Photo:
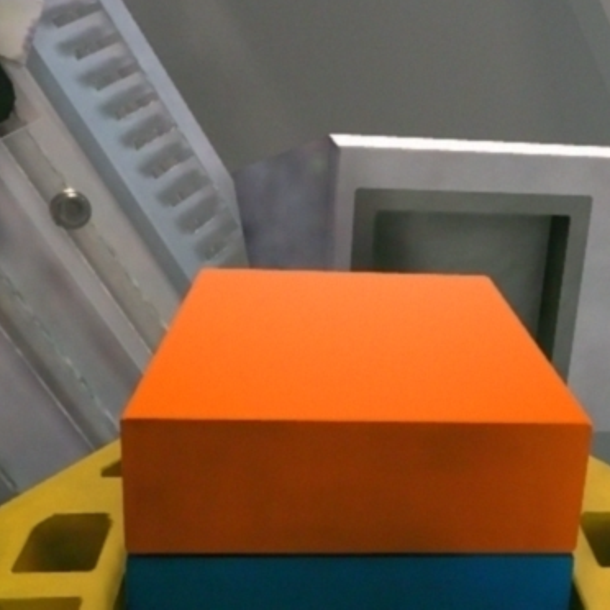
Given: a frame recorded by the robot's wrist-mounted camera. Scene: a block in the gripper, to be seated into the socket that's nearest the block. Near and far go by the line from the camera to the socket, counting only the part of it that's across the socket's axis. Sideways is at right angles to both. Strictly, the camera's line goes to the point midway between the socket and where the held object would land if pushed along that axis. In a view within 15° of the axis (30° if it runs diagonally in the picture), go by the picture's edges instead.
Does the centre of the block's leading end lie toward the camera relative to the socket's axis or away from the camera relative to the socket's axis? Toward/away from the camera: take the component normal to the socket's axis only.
Toward

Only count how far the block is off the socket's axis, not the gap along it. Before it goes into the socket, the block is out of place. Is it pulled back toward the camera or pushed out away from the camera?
Pulled back

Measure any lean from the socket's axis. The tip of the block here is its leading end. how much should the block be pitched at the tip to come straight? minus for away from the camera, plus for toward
+2°

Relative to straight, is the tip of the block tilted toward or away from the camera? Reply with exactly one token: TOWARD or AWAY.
AWAY

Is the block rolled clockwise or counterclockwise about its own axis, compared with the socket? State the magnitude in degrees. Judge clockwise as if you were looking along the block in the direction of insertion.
Counterclockwise, 1°

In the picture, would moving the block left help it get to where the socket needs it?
No

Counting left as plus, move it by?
-36.6 mm
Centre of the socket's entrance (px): (465, 307)
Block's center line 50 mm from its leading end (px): (350, 586)
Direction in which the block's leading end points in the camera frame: [-0.06, -0.24, 0.97]
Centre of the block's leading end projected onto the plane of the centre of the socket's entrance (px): (318, 302)
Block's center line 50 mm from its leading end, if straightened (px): (382, 584)
